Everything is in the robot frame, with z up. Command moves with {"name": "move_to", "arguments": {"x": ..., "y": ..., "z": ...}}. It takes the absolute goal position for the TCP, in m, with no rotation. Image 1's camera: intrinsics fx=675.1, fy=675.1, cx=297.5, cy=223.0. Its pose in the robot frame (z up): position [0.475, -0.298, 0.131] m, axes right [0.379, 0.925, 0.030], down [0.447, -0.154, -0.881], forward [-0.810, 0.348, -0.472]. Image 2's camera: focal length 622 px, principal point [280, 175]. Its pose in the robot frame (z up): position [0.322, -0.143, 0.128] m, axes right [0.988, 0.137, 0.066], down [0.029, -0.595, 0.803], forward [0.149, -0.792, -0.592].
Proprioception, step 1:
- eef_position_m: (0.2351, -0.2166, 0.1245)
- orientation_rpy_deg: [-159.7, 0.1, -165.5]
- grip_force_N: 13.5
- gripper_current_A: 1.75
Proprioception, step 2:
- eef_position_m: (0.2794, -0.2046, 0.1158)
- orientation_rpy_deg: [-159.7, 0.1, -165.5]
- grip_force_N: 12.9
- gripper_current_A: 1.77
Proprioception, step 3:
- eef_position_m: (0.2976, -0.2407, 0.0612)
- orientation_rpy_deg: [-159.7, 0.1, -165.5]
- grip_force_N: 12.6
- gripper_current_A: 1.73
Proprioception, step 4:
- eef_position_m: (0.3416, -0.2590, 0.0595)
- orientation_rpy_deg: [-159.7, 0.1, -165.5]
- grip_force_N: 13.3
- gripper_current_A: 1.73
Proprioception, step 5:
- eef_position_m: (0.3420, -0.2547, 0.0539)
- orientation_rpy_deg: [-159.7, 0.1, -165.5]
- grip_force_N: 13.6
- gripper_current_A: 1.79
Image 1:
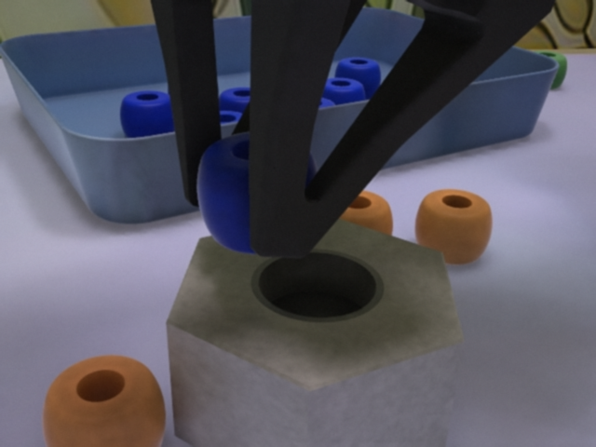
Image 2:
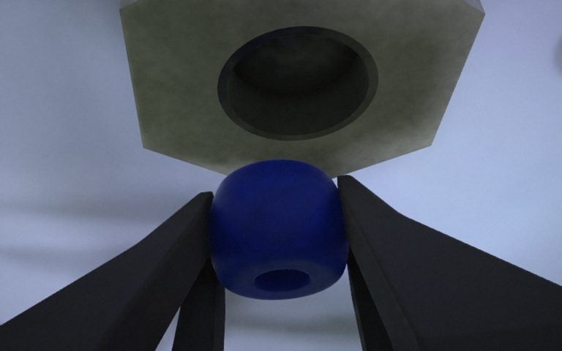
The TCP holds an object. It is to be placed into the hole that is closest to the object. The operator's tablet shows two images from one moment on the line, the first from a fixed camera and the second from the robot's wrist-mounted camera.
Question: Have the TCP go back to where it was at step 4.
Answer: {"name": "move_to", "arguments": {"x": 0.3416, "y": -0.2590, "z": 0.0595}}

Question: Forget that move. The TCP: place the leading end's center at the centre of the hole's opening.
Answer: {"name": "move_to", "arguments": {"x": 0.3460, "y": -0.2411, "z": 0.0382}}

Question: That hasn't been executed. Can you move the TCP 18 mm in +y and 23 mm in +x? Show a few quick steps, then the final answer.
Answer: Now at (0.3420, -0.2547, 0.0539)
Move by (0.0230, 0.0180, 0.0000)
x: 0.3420 + 0.0230 = 0.3650
y: -0.2547 + 0.0180 = -0.2367
z: 0.0539 + 0.0000 = 0.0539
=> {"name": "move_to", "arguments": {"x": 0.3650, "y": -0.2367, "z": 0.0539}}
